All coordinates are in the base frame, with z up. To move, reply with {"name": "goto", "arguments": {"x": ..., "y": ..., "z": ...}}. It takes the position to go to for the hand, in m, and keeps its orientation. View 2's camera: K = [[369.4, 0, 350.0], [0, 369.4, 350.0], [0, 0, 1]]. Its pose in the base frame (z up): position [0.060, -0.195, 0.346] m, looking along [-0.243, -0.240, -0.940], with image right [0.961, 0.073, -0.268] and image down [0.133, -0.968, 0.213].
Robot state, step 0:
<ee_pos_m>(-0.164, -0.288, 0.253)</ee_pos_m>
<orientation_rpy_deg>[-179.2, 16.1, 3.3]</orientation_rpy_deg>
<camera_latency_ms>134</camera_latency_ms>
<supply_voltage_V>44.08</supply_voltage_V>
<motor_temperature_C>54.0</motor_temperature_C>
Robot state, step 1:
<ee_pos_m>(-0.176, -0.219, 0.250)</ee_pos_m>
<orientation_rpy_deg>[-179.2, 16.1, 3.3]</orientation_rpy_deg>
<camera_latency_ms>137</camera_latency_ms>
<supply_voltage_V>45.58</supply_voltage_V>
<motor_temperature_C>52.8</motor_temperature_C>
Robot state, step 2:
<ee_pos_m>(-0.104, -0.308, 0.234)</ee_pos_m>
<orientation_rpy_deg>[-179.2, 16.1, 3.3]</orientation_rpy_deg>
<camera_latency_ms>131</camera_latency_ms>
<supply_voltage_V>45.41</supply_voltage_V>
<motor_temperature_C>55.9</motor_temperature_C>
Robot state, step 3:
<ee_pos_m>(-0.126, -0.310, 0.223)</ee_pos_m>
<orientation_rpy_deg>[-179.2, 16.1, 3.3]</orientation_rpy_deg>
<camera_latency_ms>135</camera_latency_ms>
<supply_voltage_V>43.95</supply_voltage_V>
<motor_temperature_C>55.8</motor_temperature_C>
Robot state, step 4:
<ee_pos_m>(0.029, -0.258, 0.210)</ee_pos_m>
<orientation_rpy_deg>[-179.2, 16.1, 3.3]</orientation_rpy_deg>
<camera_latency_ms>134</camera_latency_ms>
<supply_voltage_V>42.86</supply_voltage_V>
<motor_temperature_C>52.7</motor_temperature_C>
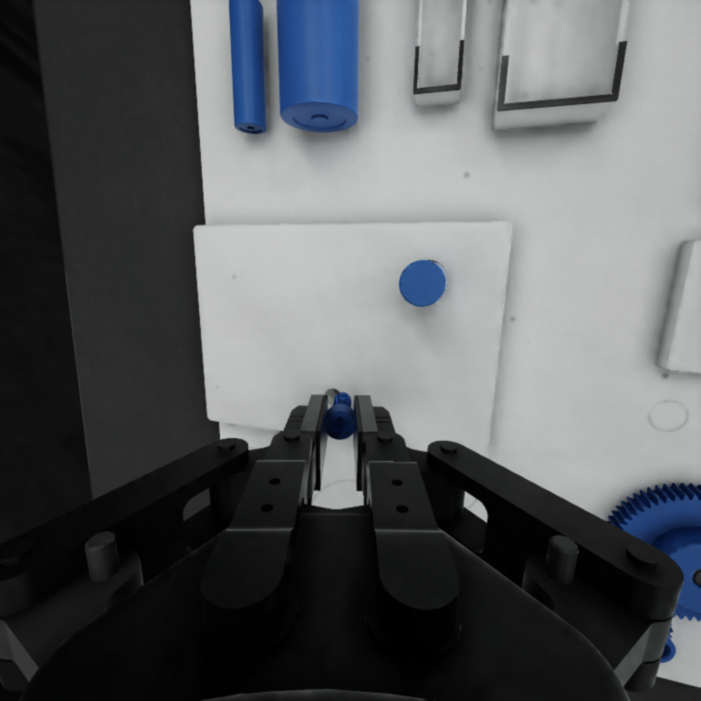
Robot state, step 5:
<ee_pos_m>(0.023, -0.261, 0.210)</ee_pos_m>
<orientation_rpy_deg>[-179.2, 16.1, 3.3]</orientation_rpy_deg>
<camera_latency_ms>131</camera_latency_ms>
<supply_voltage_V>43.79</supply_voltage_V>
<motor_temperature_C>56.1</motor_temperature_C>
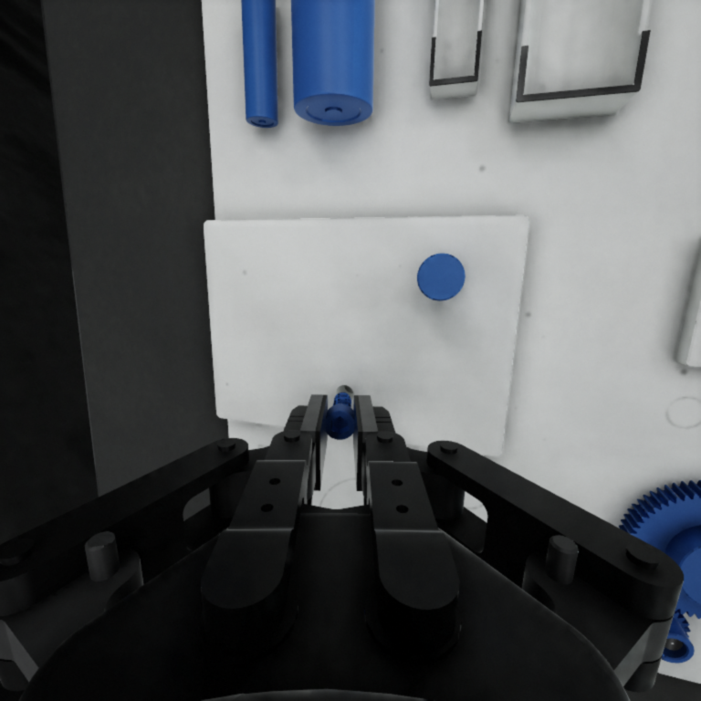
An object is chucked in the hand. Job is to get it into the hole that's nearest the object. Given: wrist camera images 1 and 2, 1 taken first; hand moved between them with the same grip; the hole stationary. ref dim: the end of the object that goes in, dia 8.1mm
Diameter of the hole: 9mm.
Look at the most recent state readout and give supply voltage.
43.79 V
